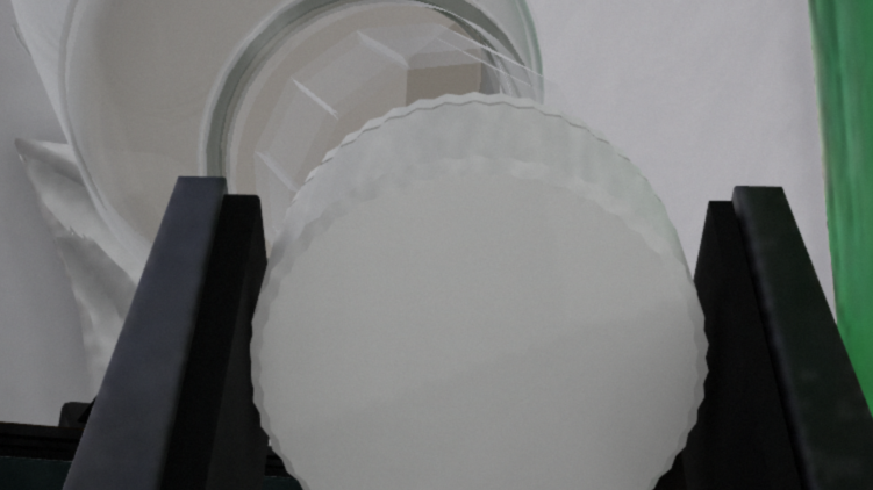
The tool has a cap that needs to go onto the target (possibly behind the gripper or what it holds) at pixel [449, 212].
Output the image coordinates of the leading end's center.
(475, 284)
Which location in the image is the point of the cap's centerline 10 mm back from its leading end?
(476, 332)
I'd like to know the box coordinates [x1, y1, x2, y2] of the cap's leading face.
[275, 90, 676, 455]
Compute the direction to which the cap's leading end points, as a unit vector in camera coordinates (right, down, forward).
[0.01, -0.42, 0.91]
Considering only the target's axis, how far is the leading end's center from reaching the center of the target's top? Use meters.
0.0078 m
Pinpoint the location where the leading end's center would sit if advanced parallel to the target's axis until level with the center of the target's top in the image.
(446, 258)
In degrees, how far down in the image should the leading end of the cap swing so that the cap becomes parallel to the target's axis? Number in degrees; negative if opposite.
+4
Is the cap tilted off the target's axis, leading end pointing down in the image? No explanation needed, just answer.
no
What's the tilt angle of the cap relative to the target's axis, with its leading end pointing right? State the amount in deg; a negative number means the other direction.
+21
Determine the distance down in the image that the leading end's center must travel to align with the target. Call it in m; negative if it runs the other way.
-0.0048
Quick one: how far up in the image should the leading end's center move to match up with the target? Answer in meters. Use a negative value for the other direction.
+0.0048
